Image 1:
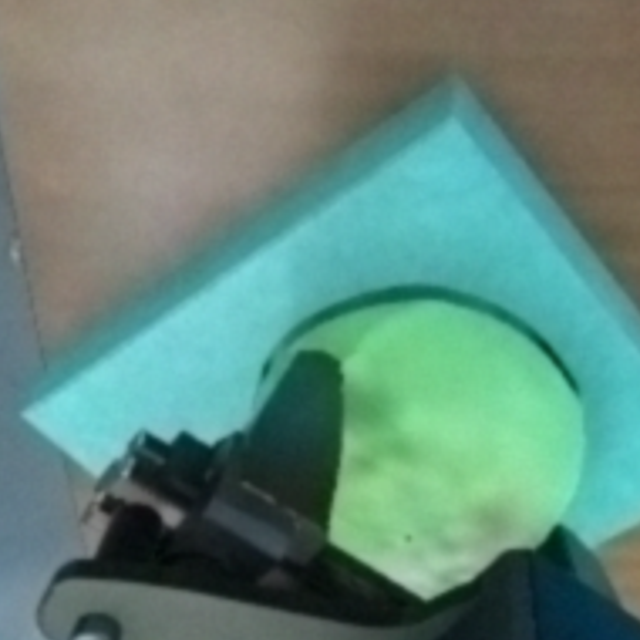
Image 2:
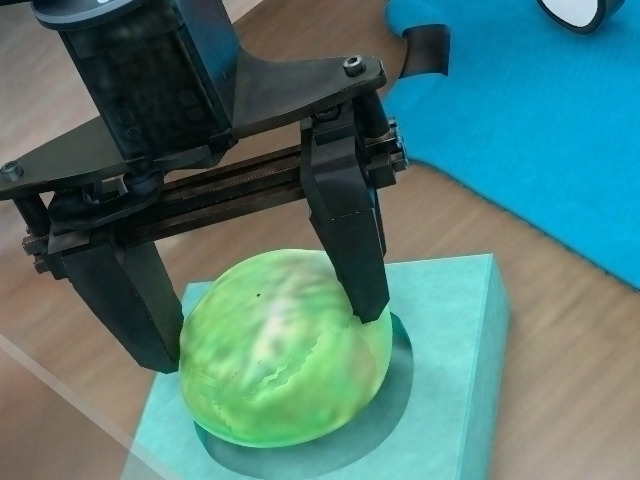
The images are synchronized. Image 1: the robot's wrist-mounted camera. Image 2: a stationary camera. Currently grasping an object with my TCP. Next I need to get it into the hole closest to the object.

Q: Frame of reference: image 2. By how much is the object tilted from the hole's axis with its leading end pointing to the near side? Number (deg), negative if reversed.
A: 0
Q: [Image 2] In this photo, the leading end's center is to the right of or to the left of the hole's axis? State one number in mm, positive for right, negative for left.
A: -0.5
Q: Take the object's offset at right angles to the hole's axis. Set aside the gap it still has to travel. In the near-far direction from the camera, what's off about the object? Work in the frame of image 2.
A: It's too far from the camera.
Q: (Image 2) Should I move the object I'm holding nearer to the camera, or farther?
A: I should move it nearer.
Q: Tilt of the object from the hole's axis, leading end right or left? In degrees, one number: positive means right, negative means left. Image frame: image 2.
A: 1
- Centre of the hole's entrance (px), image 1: [415, 430]
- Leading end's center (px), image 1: [417, 439]
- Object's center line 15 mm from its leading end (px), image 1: [411, 490]
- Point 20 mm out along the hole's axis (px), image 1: [409, 497]
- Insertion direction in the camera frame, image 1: [-0.04, -0.51, 0.86]
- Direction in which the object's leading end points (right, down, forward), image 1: [-0.02, -0.51, 0.86]
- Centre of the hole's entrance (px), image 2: [304, 385]
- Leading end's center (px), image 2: [290, 361]
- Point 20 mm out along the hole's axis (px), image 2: [281, 337]
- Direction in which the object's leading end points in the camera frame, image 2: [0.33, 0.70, 0.63]
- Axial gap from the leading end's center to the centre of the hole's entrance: 7.2 mm
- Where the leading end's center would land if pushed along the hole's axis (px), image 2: [299, 378]
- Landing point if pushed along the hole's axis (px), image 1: [419, 416]
